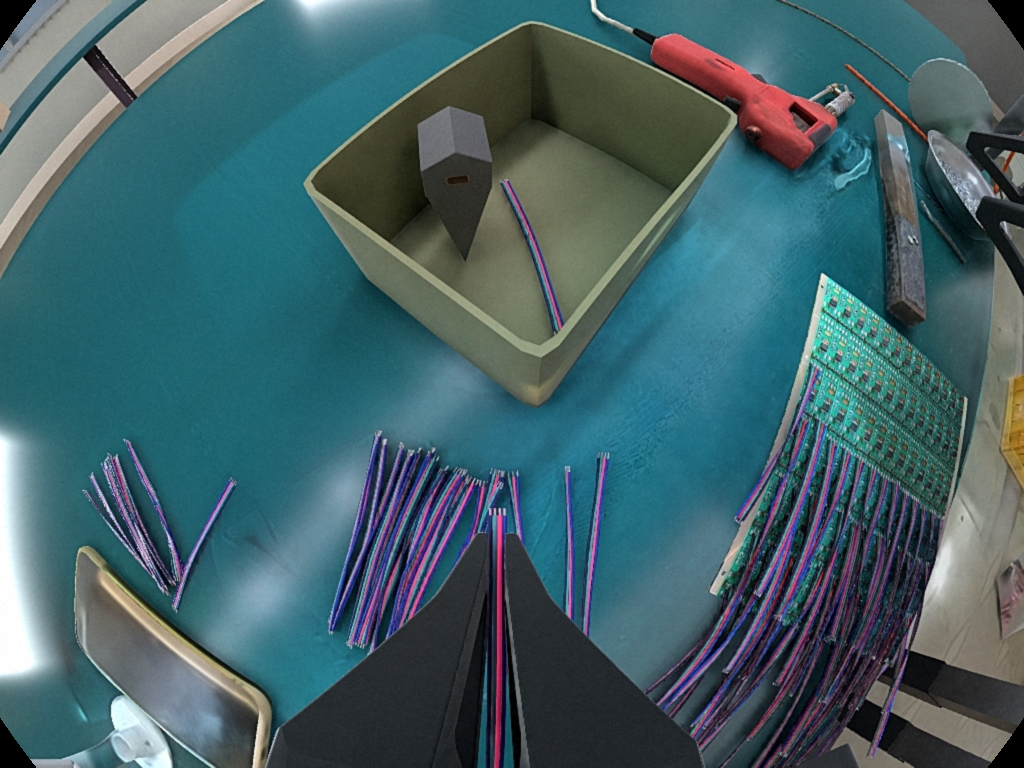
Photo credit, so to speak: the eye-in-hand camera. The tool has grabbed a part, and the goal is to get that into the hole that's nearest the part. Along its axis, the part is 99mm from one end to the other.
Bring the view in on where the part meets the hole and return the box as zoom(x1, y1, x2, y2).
zoom(140, 90, 750, 700)
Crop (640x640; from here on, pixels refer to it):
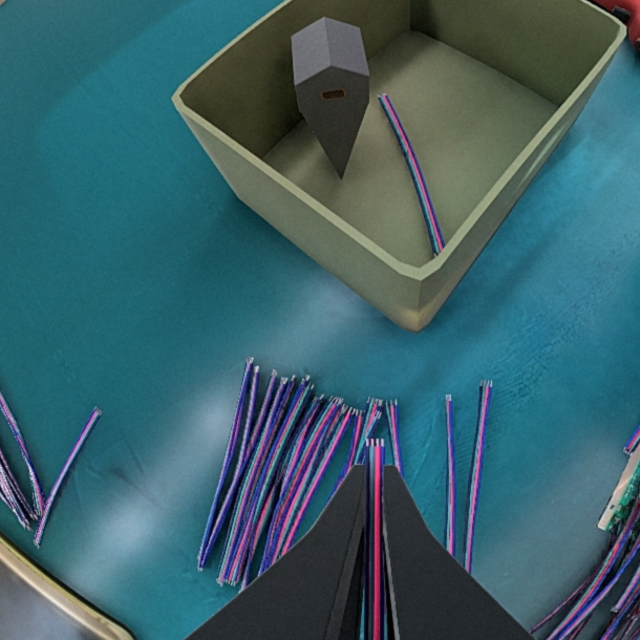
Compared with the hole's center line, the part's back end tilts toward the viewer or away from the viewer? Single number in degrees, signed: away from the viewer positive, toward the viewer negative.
-11.2
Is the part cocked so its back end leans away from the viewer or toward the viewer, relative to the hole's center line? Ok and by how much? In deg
toward, 11.2 deg
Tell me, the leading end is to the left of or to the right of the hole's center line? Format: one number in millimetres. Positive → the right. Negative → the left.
-3.3
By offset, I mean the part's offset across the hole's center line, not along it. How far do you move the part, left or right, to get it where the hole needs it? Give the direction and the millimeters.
3.3 mm right
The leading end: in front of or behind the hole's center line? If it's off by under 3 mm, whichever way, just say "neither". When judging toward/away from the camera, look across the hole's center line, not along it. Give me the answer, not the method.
in front
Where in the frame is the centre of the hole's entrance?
[333, 94]
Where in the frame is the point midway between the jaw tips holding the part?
[374, 481]
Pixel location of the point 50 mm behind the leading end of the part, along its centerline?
[369, 625]
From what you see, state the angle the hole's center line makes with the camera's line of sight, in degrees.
47.5 deg
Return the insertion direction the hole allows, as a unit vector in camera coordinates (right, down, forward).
[-0.17, -0.96, 0.24]
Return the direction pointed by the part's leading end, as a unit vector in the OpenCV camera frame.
[0.02, -0.90, 0.43]
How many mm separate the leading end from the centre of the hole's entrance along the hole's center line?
117.9 mm
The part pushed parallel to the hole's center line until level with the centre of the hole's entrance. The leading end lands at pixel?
[322, 84]
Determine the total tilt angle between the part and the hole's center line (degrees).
15.8 deg
